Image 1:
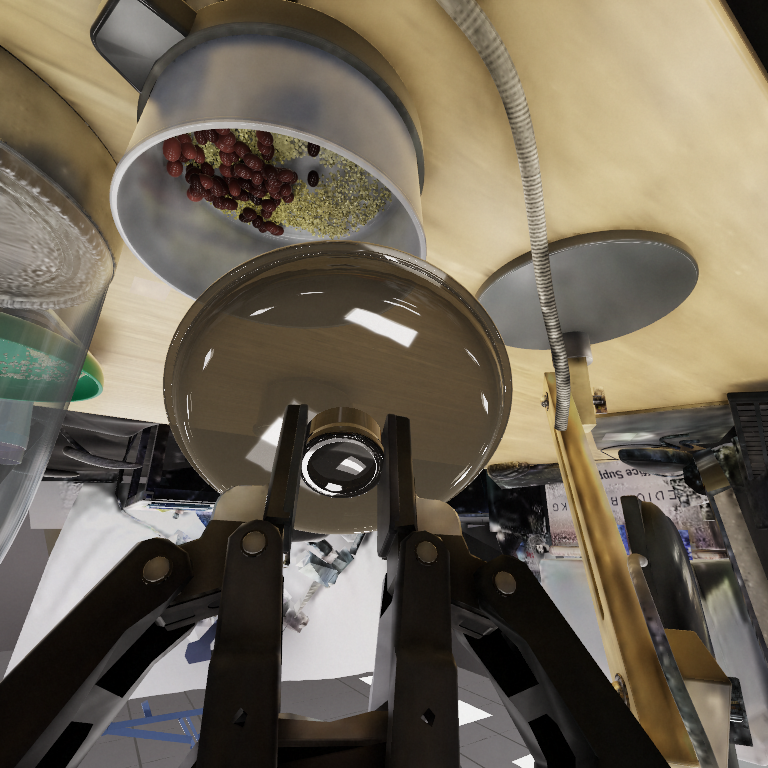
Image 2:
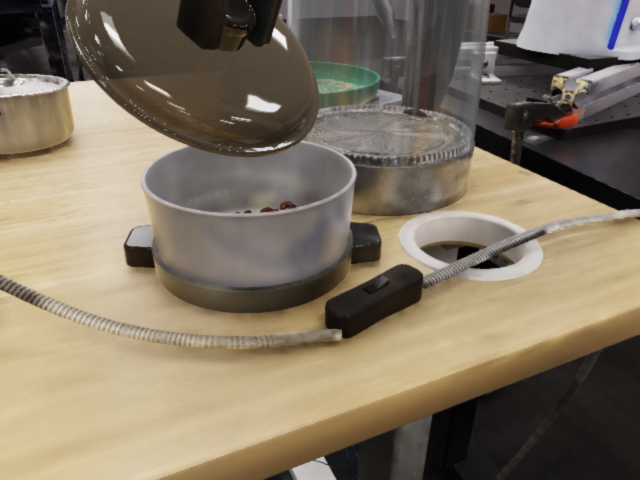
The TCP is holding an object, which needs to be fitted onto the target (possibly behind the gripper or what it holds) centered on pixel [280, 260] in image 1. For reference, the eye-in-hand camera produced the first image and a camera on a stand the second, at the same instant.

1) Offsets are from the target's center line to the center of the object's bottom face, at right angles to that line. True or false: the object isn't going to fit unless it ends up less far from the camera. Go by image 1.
False
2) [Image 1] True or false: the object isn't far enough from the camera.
True
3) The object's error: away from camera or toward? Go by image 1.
Toward the camera.
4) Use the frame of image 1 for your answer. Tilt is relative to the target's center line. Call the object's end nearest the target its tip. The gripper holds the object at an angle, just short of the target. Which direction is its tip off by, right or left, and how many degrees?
Right, 3 degrees
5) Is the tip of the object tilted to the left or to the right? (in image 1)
The tip is tilted to the right.
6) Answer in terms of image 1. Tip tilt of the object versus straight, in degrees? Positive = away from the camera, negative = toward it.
+39°
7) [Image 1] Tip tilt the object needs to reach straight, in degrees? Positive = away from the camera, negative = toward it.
-39°
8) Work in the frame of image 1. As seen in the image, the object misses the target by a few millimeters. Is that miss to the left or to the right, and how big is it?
To the right, 29.4 mm
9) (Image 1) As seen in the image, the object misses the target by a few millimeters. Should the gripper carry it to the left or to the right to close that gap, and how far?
To the left, 29.4 mm
